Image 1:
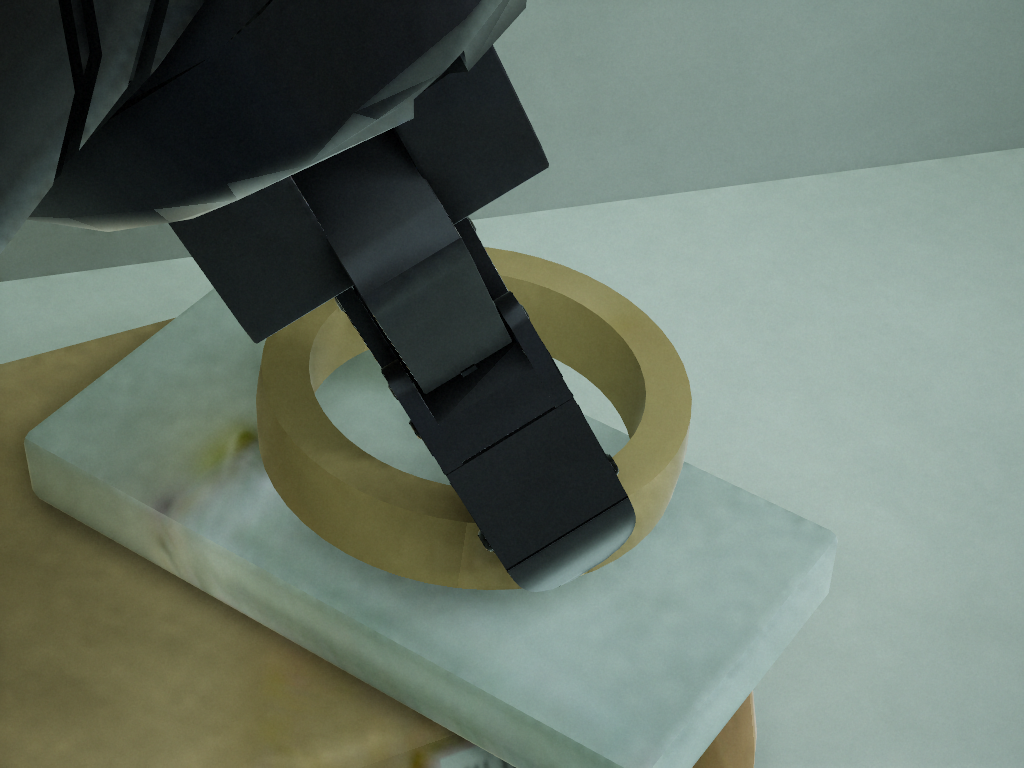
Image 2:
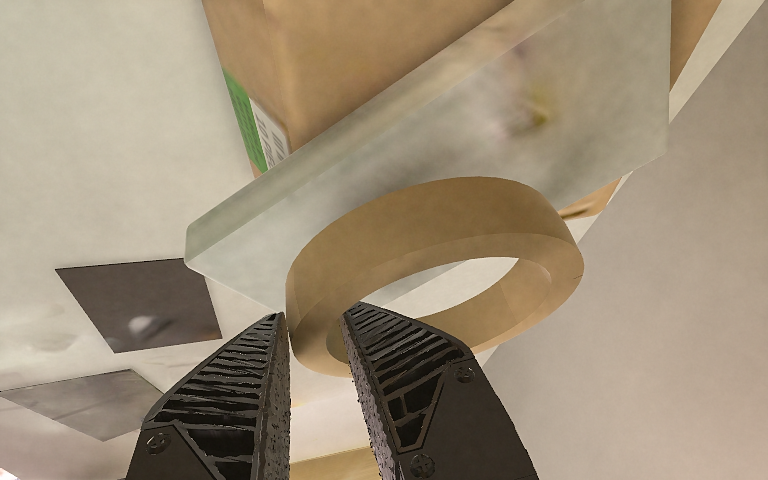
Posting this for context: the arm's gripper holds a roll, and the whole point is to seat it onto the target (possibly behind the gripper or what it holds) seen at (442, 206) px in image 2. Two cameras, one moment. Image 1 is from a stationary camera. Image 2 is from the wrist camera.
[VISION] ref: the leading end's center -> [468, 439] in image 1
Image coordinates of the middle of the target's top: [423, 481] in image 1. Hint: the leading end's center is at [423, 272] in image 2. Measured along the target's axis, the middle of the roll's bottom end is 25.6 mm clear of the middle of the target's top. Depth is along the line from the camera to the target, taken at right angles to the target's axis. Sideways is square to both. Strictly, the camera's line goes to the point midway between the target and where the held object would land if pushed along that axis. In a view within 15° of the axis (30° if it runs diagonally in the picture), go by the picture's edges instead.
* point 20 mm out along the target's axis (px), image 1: [422, 420]
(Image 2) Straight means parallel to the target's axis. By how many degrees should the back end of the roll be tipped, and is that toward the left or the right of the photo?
3°, toward the right.
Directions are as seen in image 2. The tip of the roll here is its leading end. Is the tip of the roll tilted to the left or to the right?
The tip is tilted to the right.
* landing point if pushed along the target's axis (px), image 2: [403, 221]
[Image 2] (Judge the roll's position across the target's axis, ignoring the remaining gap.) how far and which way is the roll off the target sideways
16.6 mm left
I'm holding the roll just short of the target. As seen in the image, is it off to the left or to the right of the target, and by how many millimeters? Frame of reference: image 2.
To the left, 16.6 mm
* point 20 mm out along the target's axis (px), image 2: [461, 243]
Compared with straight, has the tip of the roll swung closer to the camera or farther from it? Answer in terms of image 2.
closer
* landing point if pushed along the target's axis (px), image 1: [468, 518]
